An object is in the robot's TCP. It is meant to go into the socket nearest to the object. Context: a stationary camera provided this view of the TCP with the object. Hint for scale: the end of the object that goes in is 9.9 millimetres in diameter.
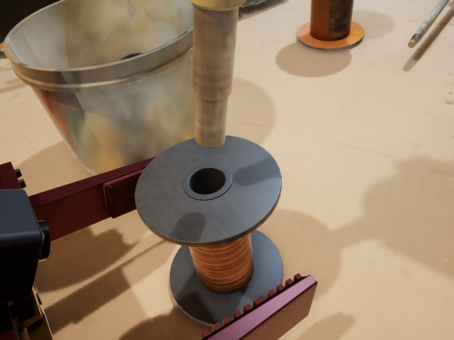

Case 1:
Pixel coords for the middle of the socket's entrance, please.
[207, 180]
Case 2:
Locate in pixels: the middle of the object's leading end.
[210, 141]
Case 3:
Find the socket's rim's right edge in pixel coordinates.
[225, 177]
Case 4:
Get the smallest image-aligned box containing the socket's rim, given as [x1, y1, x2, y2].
[189, 167, 225, 194]
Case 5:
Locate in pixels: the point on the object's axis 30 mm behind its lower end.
[213, 54]
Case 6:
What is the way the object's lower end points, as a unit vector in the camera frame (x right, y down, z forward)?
[-0.06, 0.77, 0.63]
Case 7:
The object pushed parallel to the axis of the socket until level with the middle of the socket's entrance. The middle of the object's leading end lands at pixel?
[218, 183]
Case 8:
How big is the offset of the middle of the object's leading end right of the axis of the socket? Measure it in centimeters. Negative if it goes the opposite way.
+0.37
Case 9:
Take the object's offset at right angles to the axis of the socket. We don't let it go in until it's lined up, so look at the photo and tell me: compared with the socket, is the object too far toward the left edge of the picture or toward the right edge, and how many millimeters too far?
Toward the right edge, 3.7 mm
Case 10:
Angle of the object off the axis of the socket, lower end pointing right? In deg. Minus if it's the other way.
-11
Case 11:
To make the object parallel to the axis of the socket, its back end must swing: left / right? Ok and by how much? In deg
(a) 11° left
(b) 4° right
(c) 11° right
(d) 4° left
a
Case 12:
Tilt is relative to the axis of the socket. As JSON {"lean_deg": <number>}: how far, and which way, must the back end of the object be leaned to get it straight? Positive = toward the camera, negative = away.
{"lean_deg": 3}
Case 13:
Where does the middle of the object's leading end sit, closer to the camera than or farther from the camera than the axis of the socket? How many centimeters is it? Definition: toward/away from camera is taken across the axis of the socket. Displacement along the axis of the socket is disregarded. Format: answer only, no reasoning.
Closer, 0.28 cm
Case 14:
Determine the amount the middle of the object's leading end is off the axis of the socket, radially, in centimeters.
0.47 cm
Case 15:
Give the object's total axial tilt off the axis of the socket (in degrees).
11°
